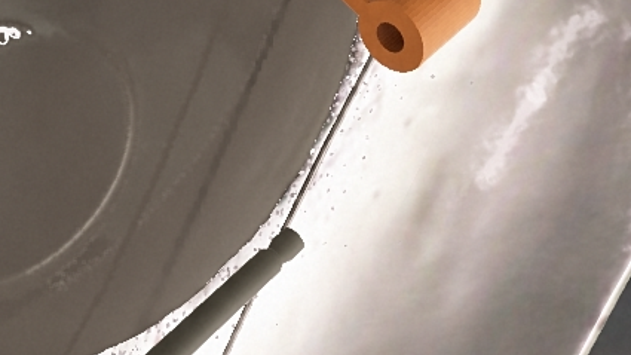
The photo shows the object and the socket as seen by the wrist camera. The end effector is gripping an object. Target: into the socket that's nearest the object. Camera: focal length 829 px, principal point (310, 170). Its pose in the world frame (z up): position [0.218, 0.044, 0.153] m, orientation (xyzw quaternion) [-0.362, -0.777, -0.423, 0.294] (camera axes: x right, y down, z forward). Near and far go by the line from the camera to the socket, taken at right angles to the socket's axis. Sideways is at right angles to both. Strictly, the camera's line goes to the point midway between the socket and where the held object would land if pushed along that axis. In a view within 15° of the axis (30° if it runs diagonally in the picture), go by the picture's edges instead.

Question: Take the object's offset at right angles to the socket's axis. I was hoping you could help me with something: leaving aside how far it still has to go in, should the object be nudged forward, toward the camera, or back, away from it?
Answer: forward
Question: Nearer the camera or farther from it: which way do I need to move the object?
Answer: Nearer the camera.
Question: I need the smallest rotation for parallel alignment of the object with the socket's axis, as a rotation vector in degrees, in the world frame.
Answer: [0, 0, 1]
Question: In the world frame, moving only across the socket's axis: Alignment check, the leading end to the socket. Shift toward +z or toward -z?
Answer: -z
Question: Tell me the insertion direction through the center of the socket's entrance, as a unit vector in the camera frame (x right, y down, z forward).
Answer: [0.65, -0.57, 0.51]
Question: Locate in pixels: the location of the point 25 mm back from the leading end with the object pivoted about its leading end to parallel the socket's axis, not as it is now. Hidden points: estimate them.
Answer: (187, 337)
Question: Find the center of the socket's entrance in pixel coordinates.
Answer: (390, 37)
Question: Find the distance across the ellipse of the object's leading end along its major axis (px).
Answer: 29 px
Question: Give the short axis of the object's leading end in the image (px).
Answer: 13 px
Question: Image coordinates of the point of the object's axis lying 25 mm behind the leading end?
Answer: (188, 336)
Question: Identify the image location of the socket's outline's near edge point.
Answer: (398, 29)
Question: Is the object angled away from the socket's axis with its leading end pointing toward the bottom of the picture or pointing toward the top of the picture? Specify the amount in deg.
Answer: 0°
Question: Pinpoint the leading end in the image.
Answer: (293, 238)
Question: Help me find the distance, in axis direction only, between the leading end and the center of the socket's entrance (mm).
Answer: 33.1 mm
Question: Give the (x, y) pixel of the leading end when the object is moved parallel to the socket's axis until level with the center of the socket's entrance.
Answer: (407, 132)
